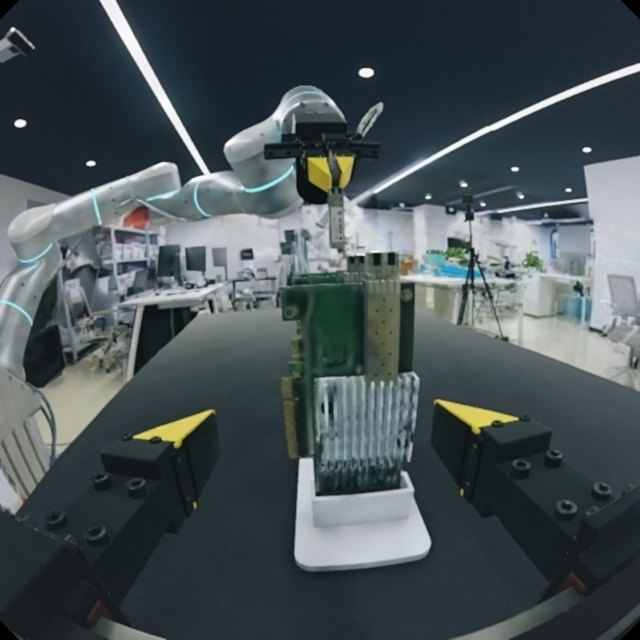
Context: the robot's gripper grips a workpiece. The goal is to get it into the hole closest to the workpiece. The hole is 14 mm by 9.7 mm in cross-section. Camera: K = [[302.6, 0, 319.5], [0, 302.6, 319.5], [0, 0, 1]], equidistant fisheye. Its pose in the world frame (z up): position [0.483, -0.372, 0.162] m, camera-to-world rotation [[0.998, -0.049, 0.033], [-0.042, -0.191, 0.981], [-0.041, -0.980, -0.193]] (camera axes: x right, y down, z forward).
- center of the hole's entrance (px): (344,269)
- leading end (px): (337,248)
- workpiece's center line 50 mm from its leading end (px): (335,195)
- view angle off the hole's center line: 88°
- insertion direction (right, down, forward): [0.04, 0.98, 0.19]
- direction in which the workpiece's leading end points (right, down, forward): [0.03, 0.97, 0.25]
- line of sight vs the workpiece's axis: 89°
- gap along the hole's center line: 19.9 mm
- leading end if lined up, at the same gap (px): (343,248)
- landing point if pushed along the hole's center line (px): (337,270)

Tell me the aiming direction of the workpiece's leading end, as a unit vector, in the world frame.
[-0.01, 0.05, -1.00]

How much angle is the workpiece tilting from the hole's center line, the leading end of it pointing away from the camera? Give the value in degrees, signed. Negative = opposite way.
3

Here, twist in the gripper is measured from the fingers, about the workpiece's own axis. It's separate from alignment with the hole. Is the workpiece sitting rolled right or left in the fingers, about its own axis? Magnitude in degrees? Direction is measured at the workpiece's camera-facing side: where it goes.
Unclear from this view: probably between 4° left and 28° right. A closer look or another angle would help.

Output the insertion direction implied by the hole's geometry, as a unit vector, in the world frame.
[0.00, 0.00, -1.00]

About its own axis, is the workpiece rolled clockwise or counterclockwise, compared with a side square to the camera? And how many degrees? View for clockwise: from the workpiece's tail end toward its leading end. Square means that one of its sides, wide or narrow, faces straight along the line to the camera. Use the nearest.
Hard to tell from this view: probably between 4° counterclockwise and 36° counterclockwise. I'd look again from closer, or from another side.

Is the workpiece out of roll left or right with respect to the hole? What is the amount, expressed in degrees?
Can't tell exactly from this view: somewhere between 3° right and 35° right. A closer look or another angle would help.

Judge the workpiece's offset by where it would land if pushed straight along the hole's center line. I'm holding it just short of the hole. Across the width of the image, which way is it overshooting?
To the left.

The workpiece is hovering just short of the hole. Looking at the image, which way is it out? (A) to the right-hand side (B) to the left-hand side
B
